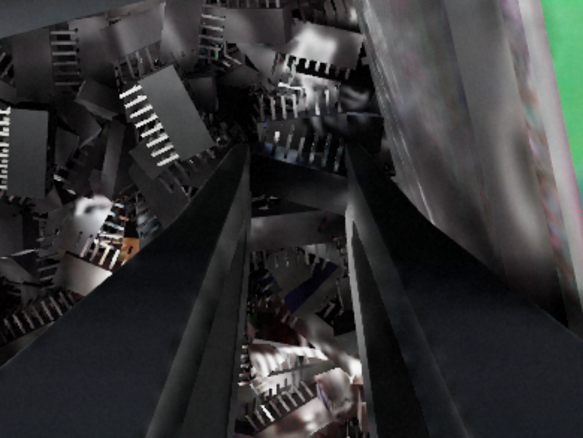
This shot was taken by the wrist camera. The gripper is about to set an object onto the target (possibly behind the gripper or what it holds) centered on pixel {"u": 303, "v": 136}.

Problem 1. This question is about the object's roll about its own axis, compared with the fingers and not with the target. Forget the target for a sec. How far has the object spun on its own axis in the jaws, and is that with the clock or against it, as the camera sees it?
12 degrees with the clock
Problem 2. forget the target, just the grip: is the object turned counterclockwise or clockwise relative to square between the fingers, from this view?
clockwise
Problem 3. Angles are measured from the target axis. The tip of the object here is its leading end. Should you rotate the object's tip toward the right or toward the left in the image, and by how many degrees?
Toward the left, 10°
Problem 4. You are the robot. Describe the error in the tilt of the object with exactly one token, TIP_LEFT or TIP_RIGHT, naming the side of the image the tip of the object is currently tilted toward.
TIP_RIGHT
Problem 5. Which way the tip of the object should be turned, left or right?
It should be turned to the left.
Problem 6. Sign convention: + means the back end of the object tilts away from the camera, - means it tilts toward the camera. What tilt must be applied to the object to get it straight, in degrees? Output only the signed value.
-7
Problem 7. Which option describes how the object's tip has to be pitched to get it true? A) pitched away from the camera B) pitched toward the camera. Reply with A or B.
A
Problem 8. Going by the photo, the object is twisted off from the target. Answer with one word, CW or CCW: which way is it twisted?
CW
